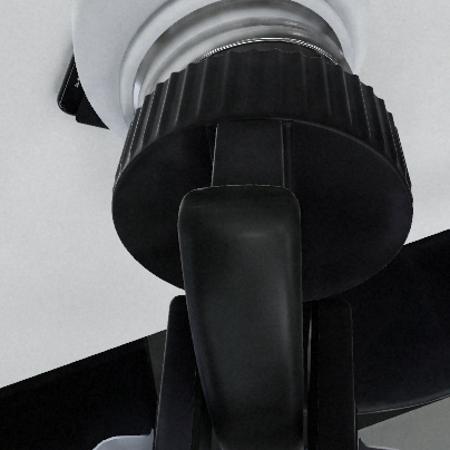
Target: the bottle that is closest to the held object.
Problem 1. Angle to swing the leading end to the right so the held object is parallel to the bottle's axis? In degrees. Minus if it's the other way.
-14
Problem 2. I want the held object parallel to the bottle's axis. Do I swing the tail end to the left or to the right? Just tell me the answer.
Right
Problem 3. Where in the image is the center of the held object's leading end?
[260, 159]
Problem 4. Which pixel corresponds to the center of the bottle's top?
[251, 130]
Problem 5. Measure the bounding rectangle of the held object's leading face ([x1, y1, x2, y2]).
[127, 47, 398, 239]
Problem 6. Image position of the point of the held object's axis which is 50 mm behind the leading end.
[257, 337]
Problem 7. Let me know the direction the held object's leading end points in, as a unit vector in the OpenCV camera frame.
[0.06, -0.76, 0.65]
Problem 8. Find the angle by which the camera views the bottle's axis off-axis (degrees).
44 degrees
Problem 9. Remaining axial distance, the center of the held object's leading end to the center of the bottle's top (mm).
11 mm
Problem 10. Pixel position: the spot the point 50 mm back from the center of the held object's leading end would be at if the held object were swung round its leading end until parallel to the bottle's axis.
[318, 333]
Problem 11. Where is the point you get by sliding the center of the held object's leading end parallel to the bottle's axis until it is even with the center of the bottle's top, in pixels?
[250, 130]
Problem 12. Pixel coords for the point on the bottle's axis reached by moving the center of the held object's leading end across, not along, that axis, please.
[261, 159]
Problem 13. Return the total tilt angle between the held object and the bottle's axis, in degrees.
14 degrees
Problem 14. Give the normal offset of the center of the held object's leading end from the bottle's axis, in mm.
0 mm
